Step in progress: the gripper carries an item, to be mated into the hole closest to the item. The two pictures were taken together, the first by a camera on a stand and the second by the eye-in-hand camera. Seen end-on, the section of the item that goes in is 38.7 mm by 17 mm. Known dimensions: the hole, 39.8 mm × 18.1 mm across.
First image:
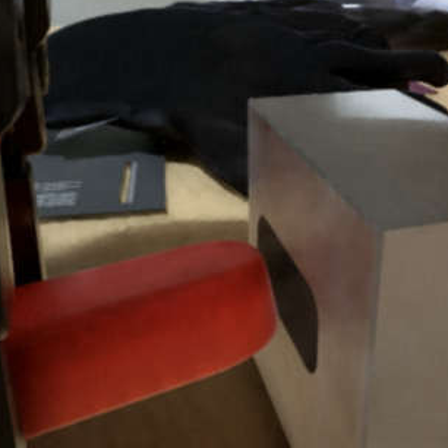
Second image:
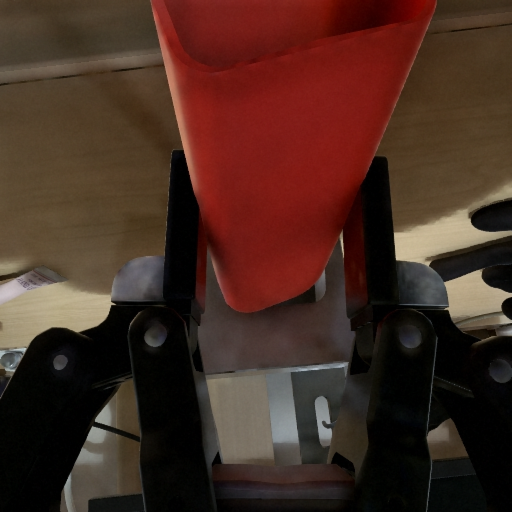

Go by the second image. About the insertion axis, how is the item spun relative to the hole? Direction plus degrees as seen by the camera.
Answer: CCW 17°
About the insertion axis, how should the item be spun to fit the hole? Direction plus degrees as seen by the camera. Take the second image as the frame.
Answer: CW 17°
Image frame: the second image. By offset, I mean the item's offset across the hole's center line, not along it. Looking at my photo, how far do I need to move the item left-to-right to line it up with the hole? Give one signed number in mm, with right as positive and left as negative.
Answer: +2.2 mm
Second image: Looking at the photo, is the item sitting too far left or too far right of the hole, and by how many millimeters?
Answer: Too far left, 2.2 mm
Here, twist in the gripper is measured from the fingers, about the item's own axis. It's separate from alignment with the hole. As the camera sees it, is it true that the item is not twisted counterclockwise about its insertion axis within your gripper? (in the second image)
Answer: No
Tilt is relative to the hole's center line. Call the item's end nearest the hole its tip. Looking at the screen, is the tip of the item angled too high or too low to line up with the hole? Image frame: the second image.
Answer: Too low
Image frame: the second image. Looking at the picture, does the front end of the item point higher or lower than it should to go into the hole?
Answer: lower
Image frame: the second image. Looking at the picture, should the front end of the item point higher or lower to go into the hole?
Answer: higher
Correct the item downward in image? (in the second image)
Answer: No
